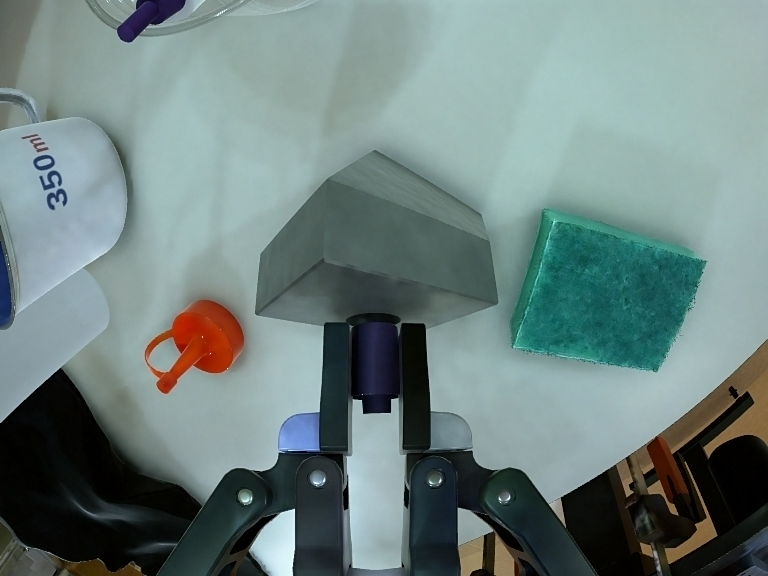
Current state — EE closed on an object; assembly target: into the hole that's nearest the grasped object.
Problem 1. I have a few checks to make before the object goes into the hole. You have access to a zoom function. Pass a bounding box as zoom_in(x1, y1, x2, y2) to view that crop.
zoom_in(300, 280, 450, 430)
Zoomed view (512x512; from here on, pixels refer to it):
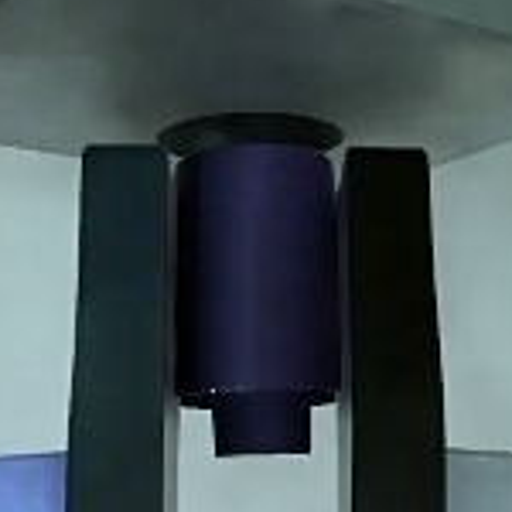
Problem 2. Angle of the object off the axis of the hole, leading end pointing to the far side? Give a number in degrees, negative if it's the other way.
1
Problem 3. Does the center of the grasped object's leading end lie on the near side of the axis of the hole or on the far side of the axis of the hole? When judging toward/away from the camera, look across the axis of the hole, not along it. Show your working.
Leading end at [253, 165], hole at [249, 140]
Gap along the axis ≈ 3.2 mm
Pushed straight in, it lands at [252, 133]
Its miss has a component of 6.4 px to the near side
Scale that way ≈ 2.8 px/mm
Offset = 6.4 / 2.8 = 2.3 mm
Answer: Near side
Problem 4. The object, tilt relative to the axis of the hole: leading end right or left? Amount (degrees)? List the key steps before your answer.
Leading end at [253, 165]
20 mm back along its center line: [260, 370]
If it were straight, that would be at [258, 370]
The difference has a component of 1.5 px right
At about 10.73 px/mm, that's 1.5 / 10.73 = 0.1 mm
Its tail end leans asin(0.1 / 20) = 0° that way
Answer: 0 degrees
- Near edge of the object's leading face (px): [253, 141]
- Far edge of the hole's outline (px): [250, 164]
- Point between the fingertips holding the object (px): [259, 194]
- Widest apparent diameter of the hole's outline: 188 px
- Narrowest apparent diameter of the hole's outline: 52 px
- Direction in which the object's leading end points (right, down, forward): [-0.04, -0.93, 0.37]
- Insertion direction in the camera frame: [-0.03, -0.93, 0.36]
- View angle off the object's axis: 74 degrees
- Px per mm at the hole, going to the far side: 2.8
